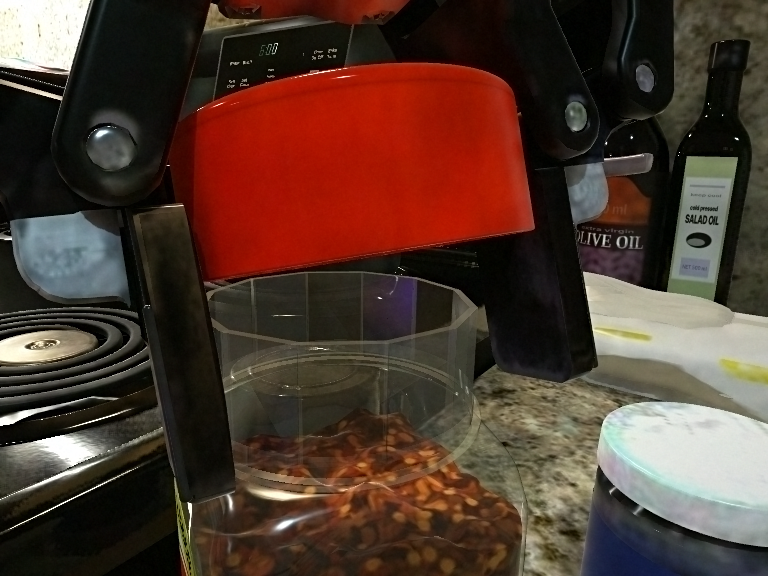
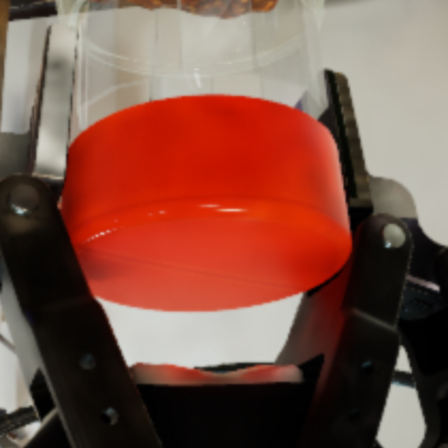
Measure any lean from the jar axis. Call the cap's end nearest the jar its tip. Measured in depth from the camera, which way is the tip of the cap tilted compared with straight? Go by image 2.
Away from the camera

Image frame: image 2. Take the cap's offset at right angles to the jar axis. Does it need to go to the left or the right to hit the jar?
right

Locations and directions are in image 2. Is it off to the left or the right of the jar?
left

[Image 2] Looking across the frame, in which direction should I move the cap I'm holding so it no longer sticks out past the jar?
To the right.

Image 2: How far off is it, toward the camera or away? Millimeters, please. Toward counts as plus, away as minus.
-7.7 mm

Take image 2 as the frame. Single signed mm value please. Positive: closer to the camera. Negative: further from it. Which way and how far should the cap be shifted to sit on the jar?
7.7
